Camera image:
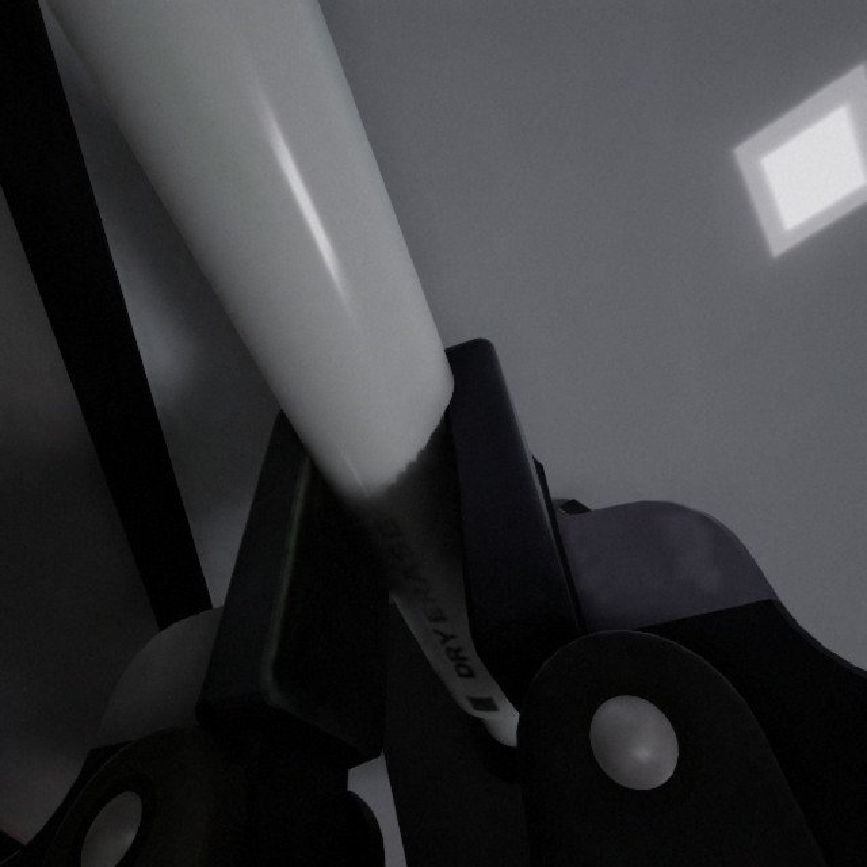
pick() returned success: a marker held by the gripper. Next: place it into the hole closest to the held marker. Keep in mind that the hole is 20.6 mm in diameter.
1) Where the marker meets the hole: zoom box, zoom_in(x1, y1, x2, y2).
zoom_in(280, 310, 790, 820)
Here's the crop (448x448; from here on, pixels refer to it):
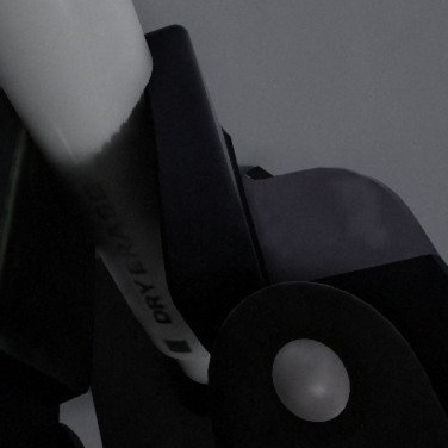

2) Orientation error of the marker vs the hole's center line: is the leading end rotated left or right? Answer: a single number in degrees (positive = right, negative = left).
-1

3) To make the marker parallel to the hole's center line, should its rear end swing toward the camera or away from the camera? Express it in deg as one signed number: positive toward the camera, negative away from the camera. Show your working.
Leading end at (209, 351)
50 mm back along its center line: (123, 167)
If it were straight, that would be at (106, 150)
The difference has a component of 19.9 px toward the camera
At about 2.77 px/mm, that's 19.9 / 2.77 = 7.2 mm
Its rear end leans asin(7.2 / 50) = 8° that way, so its leading end points away from the camera
Answer: -8

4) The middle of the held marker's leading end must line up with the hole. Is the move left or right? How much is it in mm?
0.1 mm right

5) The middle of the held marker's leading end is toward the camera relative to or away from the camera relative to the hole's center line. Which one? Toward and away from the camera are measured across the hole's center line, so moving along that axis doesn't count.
away

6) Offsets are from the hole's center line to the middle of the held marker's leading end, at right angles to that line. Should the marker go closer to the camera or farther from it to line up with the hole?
Closer

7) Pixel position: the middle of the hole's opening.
(215, 361)

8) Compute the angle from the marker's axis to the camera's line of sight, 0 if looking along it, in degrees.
30

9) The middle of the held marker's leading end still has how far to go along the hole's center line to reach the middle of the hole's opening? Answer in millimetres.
1.3 mm

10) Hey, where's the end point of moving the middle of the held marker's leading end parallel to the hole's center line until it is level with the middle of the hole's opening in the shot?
(211, 355)
